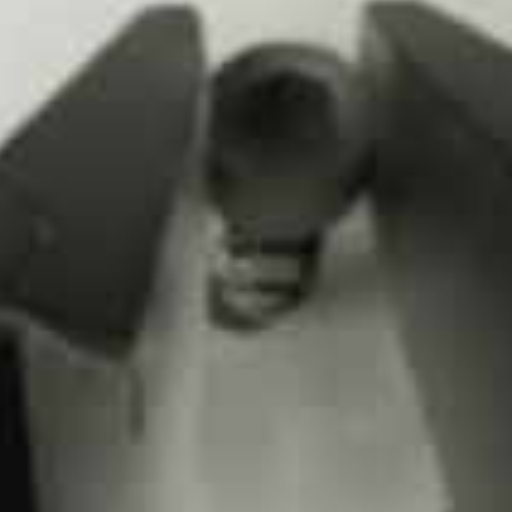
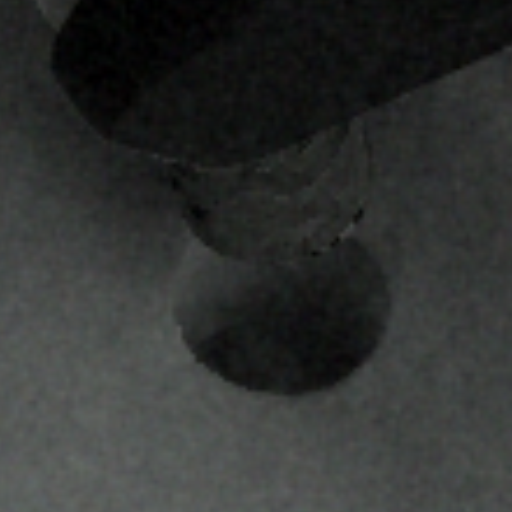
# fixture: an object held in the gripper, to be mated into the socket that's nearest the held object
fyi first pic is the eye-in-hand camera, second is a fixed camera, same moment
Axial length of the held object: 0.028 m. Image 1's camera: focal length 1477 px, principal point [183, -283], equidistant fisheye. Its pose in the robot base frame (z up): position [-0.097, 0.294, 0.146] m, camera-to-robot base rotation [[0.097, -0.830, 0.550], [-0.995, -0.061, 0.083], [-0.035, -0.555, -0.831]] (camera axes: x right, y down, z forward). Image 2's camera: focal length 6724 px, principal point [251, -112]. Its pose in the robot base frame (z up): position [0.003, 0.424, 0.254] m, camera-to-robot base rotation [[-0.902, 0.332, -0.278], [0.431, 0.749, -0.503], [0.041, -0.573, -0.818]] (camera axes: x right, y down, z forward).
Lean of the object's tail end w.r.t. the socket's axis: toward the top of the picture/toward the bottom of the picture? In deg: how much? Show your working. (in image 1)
Lower end at [265, 277]
20 mm back along its center line: [281, 168]
If it were straight, that would be at [269, 222]
The difference has a component of 55.8 px toward the top of the picture
At about 12.85 px/mm, that's 55.8 / 12.85 = 4.3 mm
Its tail end leans asin(4.3 / 20) = 12° that way, so its lower end points toward the bottom of the picture
Answer: 12° up
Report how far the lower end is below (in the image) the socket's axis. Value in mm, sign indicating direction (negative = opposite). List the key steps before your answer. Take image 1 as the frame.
Lower end at [265, 277], socket at [245, 285]
Gap along the axis ≈ 6.2 mm
Pushed straight in, it lands at [264, 291]
Its miss has a component of 6.3 px toward the bottom of the picture
Scale that way ≈ 10.64 px/mm
Offset = 6.3 / 10.64 = 0.6 mm
Answer: 0.6
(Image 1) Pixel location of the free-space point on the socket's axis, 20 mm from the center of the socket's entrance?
[246, 234]
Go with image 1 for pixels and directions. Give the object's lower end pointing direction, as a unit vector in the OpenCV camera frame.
[-0.01, 0.72, 0.69]
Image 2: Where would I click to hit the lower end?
[278, 184]
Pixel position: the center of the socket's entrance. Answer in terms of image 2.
[280, 299]
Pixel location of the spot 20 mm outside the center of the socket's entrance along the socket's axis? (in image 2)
[302, 34]
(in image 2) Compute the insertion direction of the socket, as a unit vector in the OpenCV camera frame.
[-0.04, 0.57, 0.82]
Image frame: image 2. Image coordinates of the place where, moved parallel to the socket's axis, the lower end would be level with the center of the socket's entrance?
[271, 264]
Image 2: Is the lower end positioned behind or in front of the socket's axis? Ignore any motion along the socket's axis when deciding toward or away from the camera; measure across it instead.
Behind
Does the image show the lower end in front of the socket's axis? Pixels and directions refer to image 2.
No
